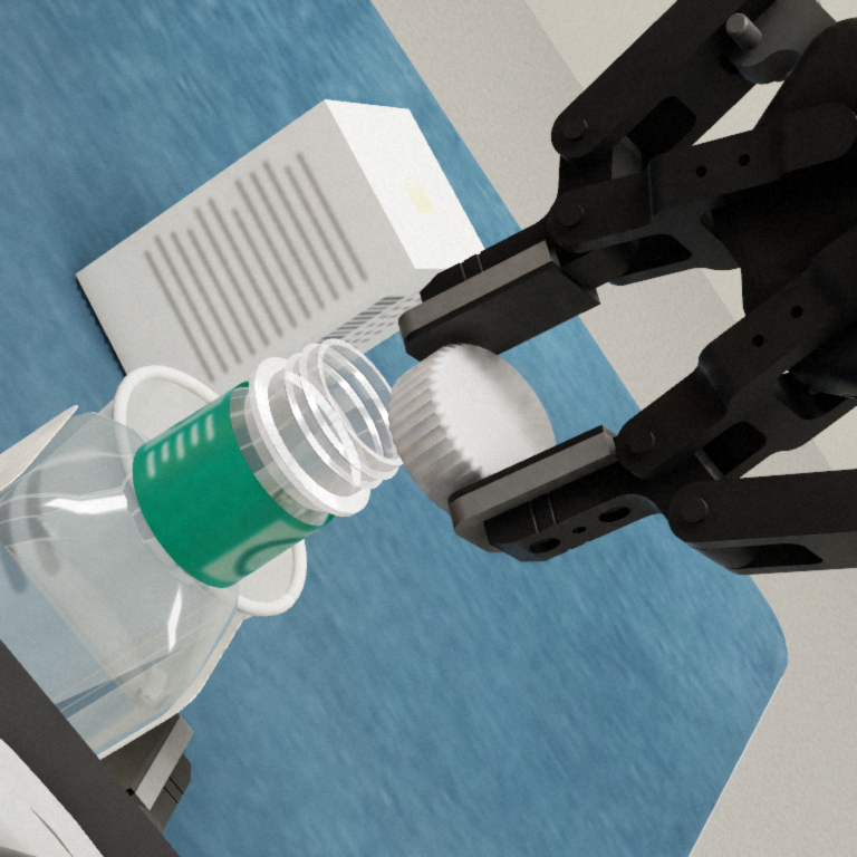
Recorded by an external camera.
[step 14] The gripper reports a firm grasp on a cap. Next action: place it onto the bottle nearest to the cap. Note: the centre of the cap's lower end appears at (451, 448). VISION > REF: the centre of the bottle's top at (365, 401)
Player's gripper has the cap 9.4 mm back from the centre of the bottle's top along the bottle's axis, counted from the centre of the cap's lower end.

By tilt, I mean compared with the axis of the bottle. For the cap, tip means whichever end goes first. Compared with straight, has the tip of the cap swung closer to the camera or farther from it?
farther

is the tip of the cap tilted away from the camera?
yes

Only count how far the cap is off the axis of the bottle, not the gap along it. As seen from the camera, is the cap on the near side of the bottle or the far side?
far

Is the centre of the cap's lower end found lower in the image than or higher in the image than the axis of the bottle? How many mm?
17.8 mm lower

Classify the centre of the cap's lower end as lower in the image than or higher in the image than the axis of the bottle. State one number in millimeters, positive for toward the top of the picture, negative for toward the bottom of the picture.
-17.8
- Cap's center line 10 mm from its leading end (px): (485, 425)
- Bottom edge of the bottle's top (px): (404, 463)
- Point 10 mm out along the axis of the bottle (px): (402, 377)
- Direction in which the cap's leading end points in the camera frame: [-0.68, 0.47, 0.56]
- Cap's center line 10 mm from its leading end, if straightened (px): (489, 424)
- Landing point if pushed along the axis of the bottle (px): (416, 470)
